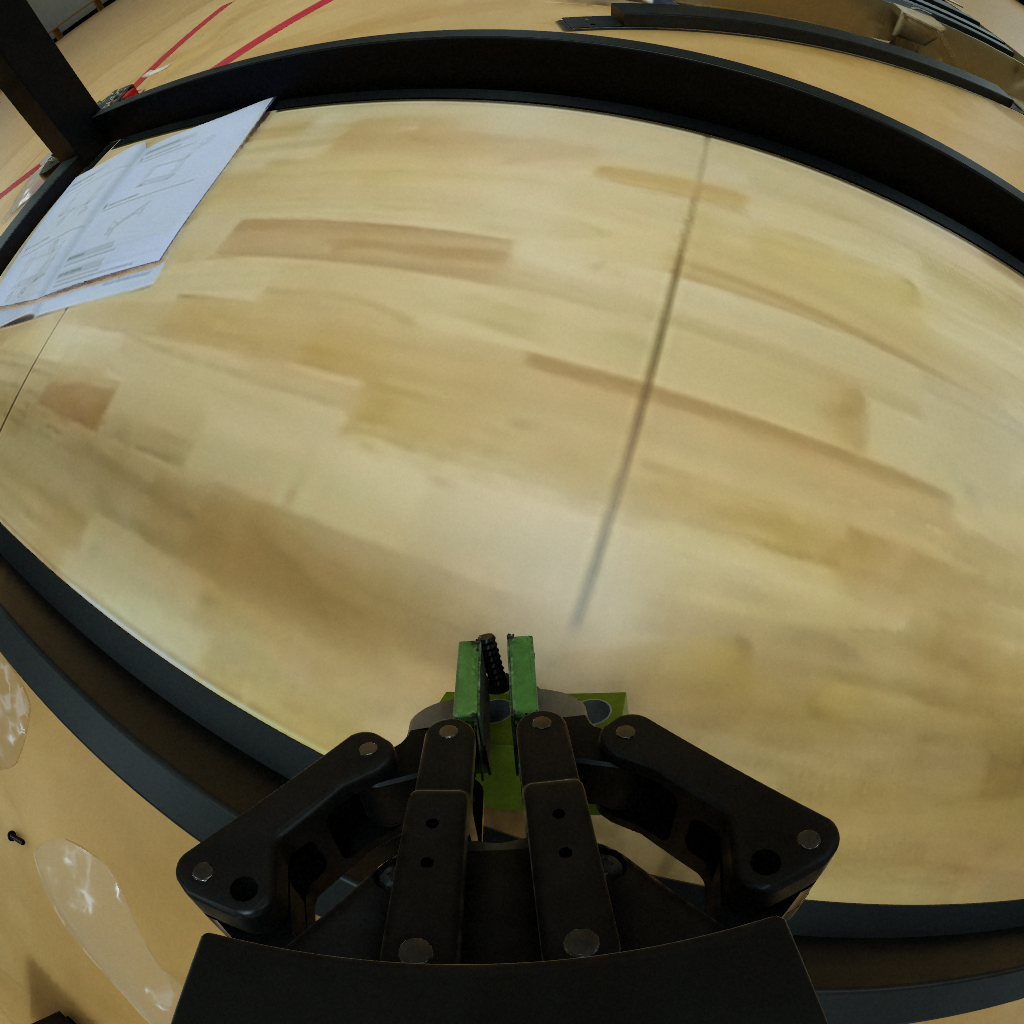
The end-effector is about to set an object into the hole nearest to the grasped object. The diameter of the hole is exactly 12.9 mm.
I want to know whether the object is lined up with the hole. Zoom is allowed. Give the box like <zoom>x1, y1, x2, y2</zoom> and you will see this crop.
<zoom>420, 600, 580, 760</zoom>
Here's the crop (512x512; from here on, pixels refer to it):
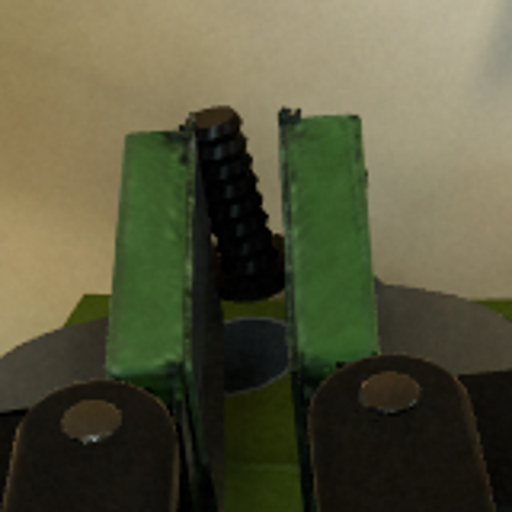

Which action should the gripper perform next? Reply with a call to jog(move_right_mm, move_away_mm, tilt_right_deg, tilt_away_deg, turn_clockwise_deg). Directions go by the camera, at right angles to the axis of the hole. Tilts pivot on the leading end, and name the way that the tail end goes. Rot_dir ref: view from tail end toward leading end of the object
jog(-3.7, 5.5, 1, -6, 0)
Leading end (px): (257, 289)
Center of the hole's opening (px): (238, 354)
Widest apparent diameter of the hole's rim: 119 px
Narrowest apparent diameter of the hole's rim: 69 px
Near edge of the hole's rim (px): (247, 389)
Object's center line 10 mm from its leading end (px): (233, 203)
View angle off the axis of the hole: 54°
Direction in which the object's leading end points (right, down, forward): [0.23, 0.96, 0.15]
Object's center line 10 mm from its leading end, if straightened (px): (236, 207)
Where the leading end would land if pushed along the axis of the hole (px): (280, 375)
